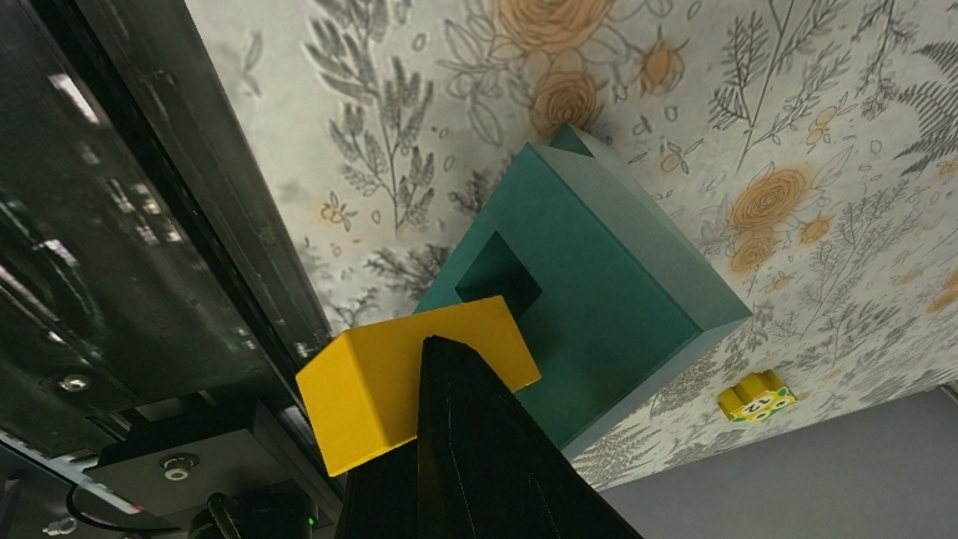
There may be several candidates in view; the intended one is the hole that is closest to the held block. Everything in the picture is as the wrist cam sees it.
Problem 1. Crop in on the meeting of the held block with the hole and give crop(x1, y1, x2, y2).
crop(190, 120, 580, 510)
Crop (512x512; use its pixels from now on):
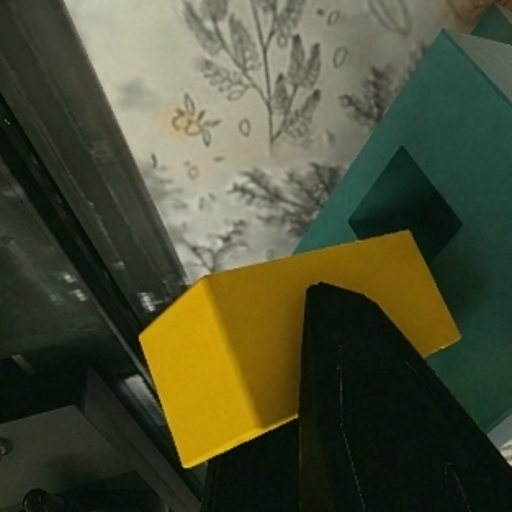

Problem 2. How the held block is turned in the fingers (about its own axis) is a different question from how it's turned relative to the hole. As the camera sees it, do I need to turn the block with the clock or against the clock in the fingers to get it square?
against

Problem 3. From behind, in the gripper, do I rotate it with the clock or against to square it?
against

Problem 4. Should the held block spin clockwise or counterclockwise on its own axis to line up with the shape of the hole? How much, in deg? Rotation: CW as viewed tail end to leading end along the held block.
Counterclockwise, 15°

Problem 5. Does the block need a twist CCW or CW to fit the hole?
It needs a 15° twist CCW.

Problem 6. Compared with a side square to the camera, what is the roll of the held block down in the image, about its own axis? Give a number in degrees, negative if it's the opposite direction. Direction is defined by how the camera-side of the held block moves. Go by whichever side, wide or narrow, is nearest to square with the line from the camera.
-8

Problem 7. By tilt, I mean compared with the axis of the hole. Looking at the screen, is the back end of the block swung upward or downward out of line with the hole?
downward

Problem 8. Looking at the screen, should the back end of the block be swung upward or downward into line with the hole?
upward

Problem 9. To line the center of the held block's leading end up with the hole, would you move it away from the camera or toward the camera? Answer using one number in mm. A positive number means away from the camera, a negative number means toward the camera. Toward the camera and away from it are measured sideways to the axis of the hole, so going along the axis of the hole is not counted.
6

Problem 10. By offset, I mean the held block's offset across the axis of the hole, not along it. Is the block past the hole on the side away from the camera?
No
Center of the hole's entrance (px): [400, 222]
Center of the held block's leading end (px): [396, 305]
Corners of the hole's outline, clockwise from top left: [401, 143], [463, 224], [398, 300], [346, 221]
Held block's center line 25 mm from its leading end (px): [309, 336]
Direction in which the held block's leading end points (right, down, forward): [0.67, -0.10, 0.73]
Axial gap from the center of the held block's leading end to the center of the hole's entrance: 12 mm
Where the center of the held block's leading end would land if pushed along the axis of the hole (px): [431, 297]
